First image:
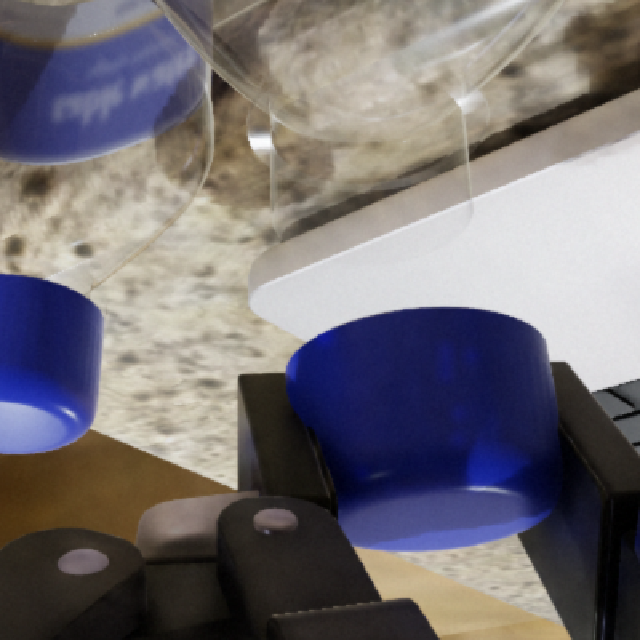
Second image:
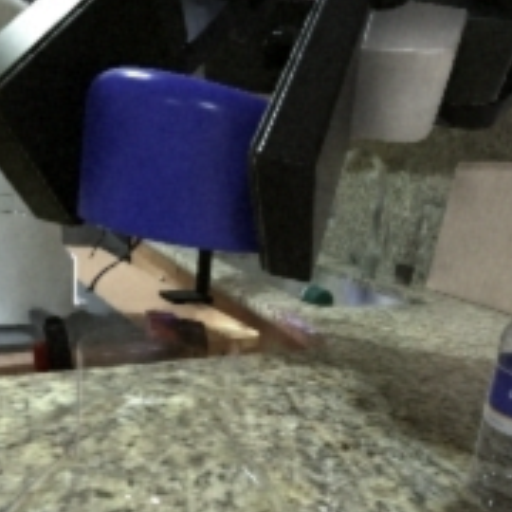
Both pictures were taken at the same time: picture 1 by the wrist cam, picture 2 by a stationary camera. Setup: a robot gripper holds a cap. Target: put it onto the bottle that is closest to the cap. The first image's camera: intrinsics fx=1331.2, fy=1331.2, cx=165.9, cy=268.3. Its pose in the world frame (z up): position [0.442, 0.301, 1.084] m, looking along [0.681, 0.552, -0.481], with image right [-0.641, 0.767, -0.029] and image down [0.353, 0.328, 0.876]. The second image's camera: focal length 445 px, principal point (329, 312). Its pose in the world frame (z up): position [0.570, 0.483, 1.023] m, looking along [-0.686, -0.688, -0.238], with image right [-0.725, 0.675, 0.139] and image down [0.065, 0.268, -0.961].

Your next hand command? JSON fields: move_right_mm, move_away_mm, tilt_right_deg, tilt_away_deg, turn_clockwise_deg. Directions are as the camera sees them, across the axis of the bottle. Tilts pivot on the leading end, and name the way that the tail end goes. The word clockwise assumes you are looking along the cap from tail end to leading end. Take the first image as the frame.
{"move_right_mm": -4.2, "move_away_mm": -1.9, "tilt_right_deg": -3, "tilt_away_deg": -1, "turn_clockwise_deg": 0}
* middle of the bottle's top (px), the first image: (371, 217)
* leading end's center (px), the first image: (414, 362)
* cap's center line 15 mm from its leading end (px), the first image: (429, 480)
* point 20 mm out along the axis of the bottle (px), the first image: (379, 359)
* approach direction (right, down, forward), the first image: [0.03, -0.88, 0.48]
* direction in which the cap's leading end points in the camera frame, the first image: [-0.03, -0.88, 0.47]
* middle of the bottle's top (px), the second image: (162, 343)
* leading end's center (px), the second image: (191, 231)
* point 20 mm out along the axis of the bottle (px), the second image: (168, 225)
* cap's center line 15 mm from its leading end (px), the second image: (203, 131)
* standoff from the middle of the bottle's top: 19.7 mm
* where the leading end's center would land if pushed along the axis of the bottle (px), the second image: (184, 349)
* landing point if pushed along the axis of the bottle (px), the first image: (405, 222)
